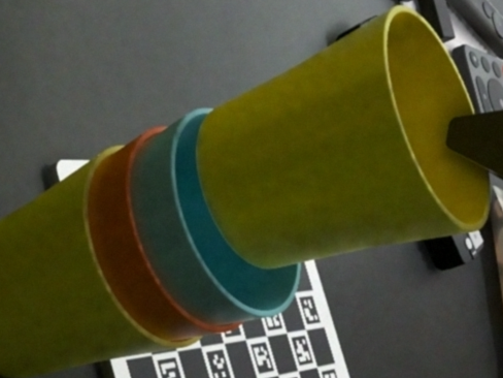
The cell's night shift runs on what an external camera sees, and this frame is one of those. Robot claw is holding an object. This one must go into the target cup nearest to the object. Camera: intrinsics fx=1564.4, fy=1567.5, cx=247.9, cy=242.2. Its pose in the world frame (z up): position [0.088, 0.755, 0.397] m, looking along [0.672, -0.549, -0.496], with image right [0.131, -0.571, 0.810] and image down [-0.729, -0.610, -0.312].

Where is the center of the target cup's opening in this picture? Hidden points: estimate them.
[239, 211]

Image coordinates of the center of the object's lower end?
[236, 191]

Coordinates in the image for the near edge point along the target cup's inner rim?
[189, 231]

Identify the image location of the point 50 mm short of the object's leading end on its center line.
[360, 146]

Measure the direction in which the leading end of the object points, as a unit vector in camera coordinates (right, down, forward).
[-0.85, 0.29, 0.44]

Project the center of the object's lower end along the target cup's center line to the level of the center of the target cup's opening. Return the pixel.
[229, 194]

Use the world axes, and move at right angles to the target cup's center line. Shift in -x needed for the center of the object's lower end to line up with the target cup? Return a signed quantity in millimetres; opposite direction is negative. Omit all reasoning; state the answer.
+2.6

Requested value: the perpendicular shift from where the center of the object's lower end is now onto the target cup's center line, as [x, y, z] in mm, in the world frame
[-2.6, -6.6, 0.0]

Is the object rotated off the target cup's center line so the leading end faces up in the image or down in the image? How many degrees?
up, 2°

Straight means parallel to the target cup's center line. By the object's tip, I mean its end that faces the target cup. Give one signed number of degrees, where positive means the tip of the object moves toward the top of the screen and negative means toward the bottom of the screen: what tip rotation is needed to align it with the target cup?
-2

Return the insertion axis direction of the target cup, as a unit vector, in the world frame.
[0.00, 0.00, -1.00]

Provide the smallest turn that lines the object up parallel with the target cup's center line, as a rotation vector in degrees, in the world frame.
[-4, -1, 0]

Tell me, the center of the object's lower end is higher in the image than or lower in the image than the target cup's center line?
higher

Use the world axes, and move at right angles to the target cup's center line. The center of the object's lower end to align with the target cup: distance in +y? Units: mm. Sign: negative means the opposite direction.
-6.6

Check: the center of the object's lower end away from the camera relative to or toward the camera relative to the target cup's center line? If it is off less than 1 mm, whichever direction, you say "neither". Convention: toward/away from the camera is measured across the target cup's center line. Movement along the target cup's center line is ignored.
toward

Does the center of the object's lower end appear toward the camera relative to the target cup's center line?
yes

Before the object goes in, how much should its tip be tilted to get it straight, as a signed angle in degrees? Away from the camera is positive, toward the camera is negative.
+3°

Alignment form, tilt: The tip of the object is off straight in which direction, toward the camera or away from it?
The tip is off straight by 3° toward the camera.
